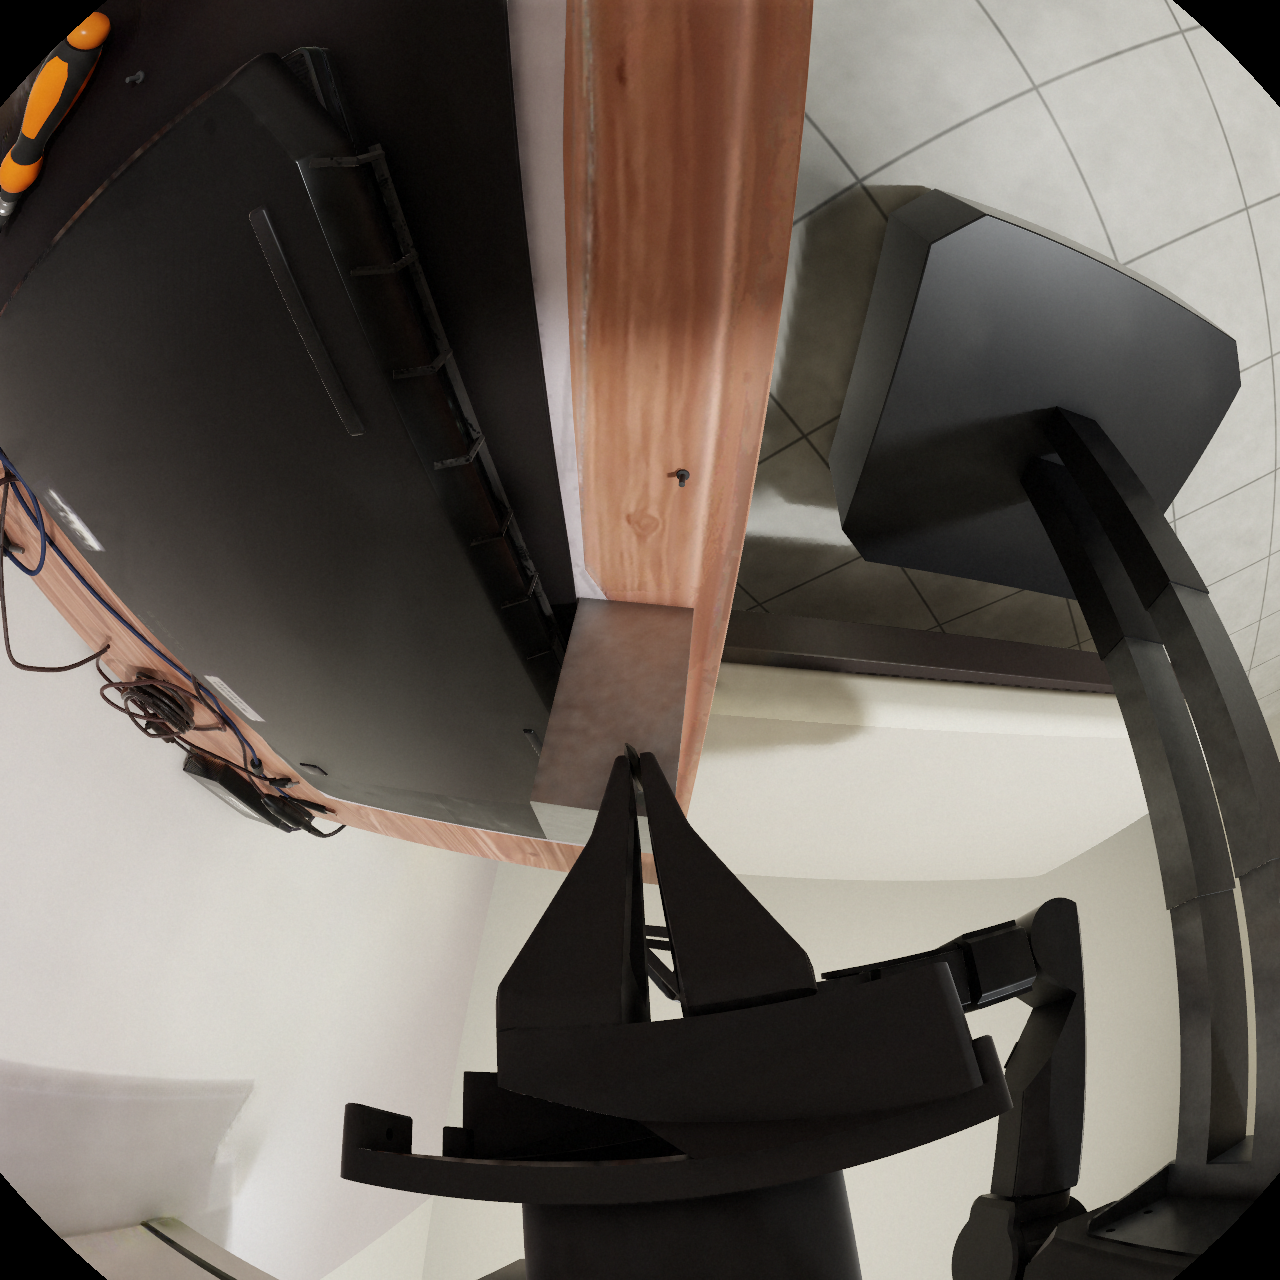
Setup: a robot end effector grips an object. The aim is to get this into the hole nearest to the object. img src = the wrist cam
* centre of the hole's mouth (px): (645, 798)
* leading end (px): (646, 786)
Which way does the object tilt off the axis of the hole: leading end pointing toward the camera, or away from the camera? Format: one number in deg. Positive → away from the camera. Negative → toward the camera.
1.7
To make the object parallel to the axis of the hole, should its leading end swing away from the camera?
no
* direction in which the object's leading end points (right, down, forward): [0.18, 0.58, 0.79]
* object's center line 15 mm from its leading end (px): (636, 765)
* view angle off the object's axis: 23.5°
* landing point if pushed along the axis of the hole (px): (645, 808)
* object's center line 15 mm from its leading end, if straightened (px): (646, 763)
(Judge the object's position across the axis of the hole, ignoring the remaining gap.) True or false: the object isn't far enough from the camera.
True
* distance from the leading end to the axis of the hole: 3.5 mm
